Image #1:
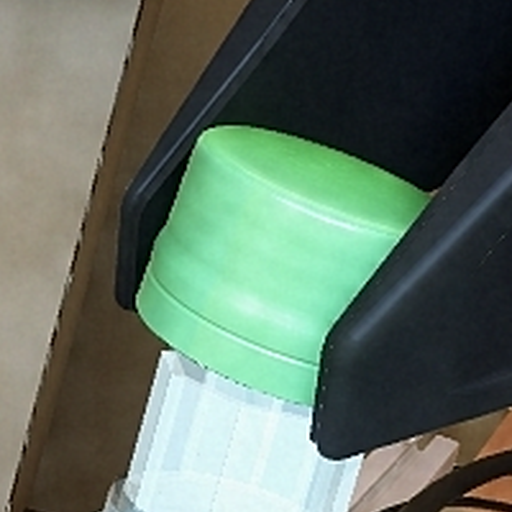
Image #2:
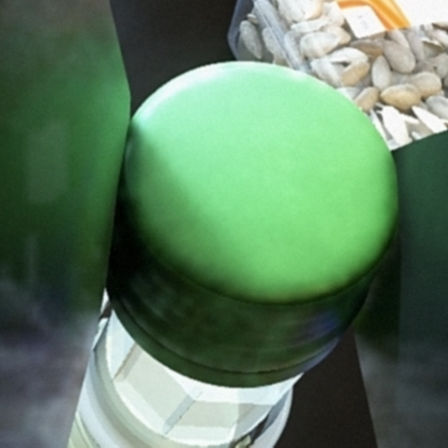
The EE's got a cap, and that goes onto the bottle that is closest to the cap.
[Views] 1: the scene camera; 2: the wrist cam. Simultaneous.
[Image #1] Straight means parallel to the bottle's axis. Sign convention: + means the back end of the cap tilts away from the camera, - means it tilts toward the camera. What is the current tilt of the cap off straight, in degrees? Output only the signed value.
-6
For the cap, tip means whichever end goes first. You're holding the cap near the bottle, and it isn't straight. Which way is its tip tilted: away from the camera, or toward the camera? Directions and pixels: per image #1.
away
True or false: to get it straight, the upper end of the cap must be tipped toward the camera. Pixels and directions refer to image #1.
False
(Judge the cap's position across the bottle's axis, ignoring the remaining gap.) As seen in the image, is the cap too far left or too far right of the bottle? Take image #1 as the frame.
Too far left
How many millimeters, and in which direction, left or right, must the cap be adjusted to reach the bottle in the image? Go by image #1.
0.7 mm, right
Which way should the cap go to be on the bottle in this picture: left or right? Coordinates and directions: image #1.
right
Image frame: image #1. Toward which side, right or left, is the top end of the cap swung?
right
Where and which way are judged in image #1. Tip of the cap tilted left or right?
Left
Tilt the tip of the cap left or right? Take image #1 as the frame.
Right
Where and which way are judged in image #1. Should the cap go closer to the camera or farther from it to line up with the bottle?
Farther
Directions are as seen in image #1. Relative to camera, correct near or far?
Far
